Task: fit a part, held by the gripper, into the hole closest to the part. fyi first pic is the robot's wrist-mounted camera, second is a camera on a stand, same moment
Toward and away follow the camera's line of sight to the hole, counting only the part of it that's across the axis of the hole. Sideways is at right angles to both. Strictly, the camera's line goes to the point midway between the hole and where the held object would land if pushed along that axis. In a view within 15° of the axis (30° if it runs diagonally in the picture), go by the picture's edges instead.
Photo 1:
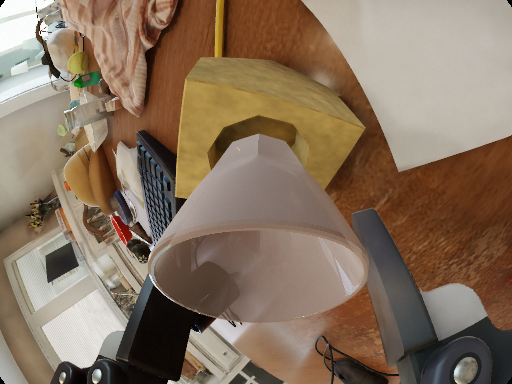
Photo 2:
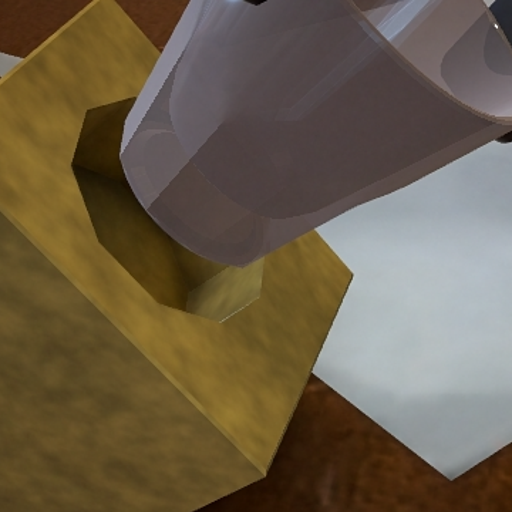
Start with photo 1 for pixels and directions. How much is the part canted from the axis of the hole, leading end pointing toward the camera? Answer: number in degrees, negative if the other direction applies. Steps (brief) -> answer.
If it were straight, the part would be seen about 42° from end-on
It's seen about 35° from end-on
Its rear end leans 42 - 35 = 7° toward the camera, so its leading end points away from the camera
Final answer: -7
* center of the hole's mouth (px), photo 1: (259, 161)
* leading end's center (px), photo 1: (259, 169)
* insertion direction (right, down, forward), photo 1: [-0.07, -0.73, 0.67]
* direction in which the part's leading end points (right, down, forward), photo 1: [0.01, -0.65, 0.76]
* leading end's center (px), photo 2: (195, 192)
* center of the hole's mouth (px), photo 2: (176, 207)
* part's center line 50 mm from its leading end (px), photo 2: (379, 11)
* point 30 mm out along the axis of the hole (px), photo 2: (288, 128)
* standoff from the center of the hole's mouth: 5.6 mm
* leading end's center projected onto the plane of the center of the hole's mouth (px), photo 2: (176, 205)
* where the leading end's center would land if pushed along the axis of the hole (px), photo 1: (258, 161)
